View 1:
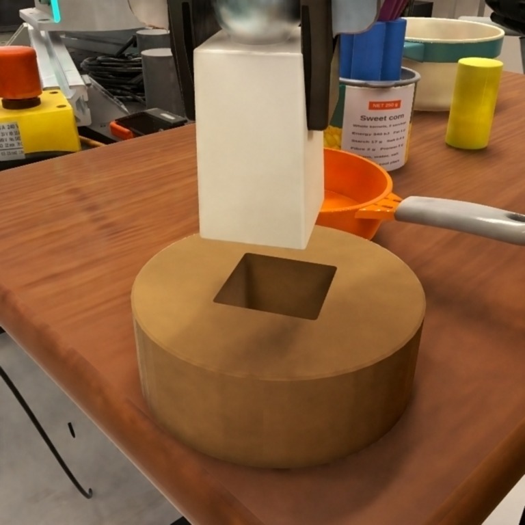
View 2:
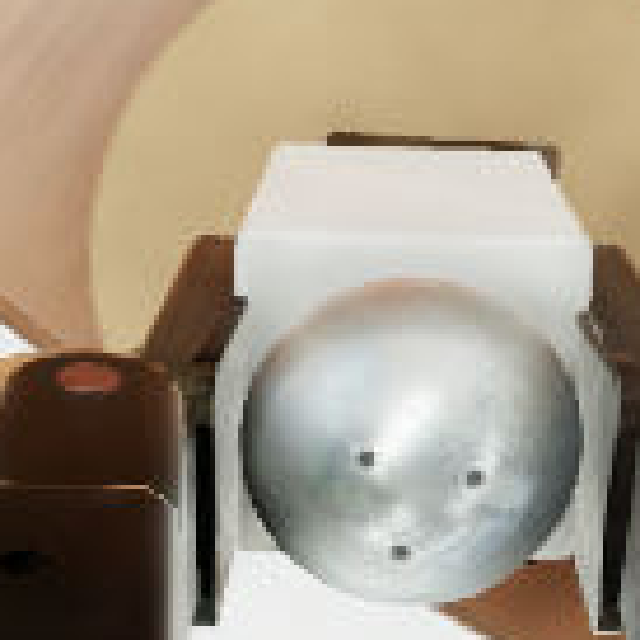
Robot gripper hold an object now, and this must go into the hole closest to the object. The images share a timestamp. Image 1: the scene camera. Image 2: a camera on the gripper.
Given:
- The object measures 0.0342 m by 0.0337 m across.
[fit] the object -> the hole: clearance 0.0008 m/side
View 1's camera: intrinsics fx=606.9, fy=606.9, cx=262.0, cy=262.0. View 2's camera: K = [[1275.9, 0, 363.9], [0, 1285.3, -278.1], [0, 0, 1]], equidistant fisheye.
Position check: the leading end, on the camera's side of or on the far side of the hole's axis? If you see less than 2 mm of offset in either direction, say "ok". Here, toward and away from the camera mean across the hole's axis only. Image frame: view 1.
ok
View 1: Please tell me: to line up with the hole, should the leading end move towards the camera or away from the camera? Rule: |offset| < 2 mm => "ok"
ok
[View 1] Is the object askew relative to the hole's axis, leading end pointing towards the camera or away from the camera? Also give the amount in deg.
Away, 4.3°
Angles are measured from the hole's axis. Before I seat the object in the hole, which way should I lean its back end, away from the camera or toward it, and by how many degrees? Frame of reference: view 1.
Away from the camera, by 4.3 degrees.
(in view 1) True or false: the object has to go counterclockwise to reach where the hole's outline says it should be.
False.
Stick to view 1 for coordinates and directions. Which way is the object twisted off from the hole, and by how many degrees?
Counterclockwise, 2.2°
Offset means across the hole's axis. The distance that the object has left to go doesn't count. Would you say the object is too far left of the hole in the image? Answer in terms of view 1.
Yes
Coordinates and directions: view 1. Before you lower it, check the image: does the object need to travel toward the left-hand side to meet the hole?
No
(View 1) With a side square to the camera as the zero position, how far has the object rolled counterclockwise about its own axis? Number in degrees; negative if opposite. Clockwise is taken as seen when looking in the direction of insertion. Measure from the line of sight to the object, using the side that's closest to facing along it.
-15.3
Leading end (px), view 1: [265, 218]
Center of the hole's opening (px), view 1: [277, 283]
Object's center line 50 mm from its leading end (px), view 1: [261, 64]
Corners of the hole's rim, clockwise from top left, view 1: [245, 252], [337, 266], [316, 320], [211, 302]
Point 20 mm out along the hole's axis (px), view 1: [279, 231]
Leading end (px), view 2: [402, 279]
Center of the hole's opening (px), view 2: [431, 259]
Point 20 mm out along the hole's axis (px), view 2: [438, 273]
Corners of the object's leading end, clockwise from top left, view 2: [274, 142], [541, 149], [530, 408], [265, 401]
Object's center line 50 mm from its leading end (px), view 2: [408, 383]
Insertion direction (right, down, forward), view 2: [0.00, 0.32, 0.95]
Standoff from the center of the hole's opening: 24.6 mm
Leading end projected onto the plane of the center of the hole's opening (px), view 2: [398, 262]
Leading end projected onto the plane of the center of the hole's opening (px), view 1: [264, 282]
